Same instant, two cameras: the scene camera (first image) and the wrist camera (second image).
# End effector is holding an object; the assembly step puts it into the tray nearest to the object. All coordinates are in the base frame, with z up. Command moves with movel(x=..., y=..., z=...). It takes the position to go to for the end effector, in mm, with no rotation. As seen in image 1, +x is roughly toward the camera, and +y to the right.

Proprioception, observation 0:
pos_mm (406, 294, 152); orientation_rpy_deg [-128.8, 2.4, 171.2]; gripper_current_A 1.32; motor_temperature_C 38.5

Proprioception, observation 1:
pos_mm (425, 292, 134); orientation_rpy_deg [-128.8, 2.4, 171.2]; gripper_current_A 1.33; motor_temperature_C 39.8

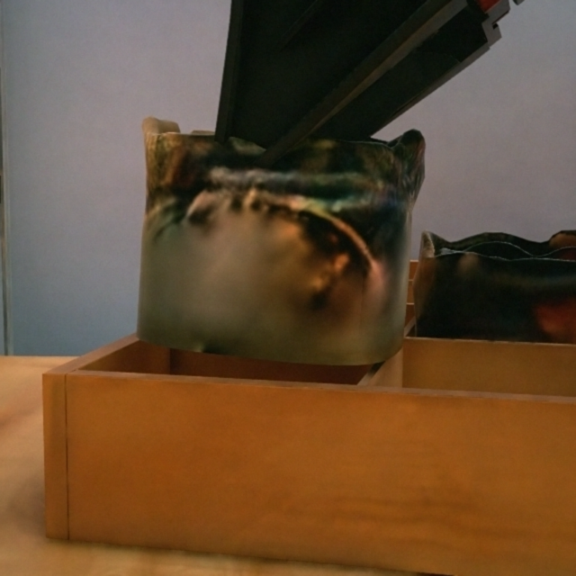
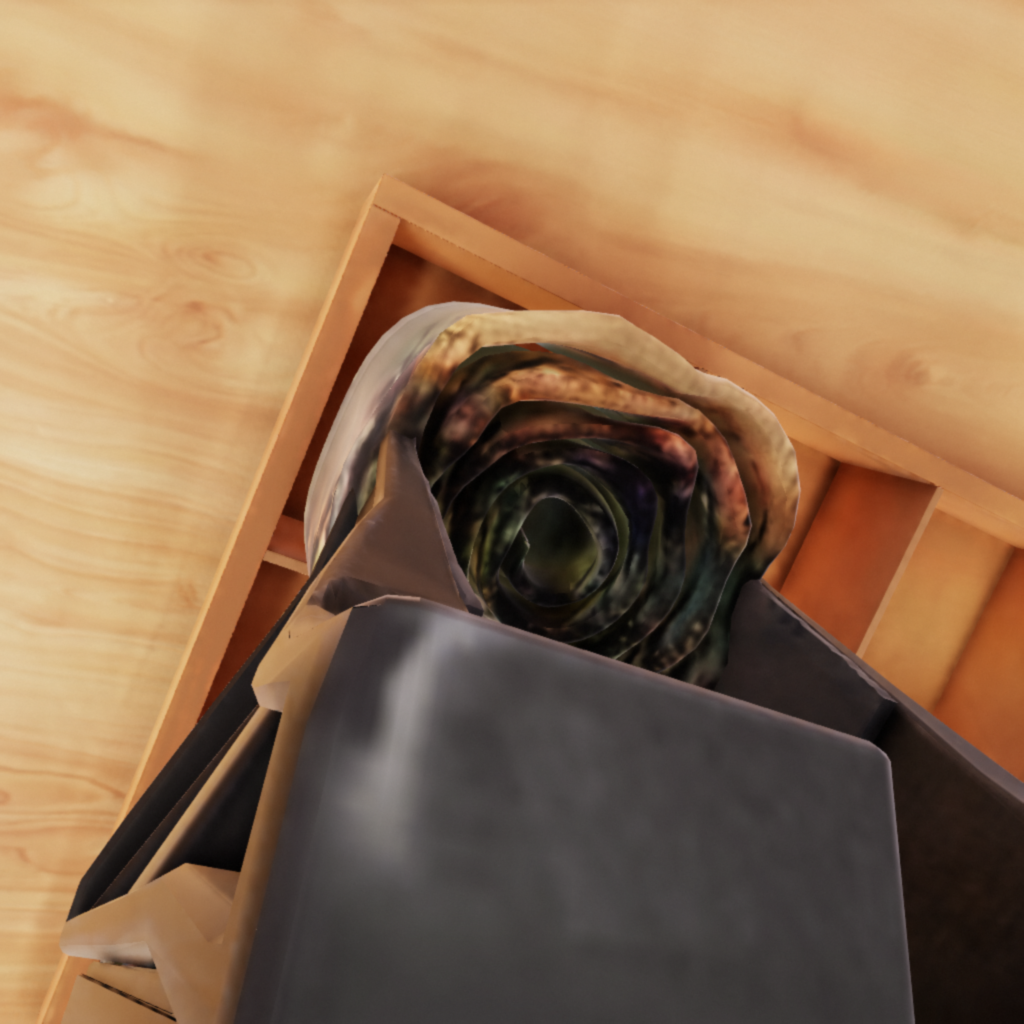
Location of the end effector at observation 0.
(406, 294, 152)

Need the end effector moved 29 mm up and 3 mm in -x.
movel(x=422, y=292, z=163)
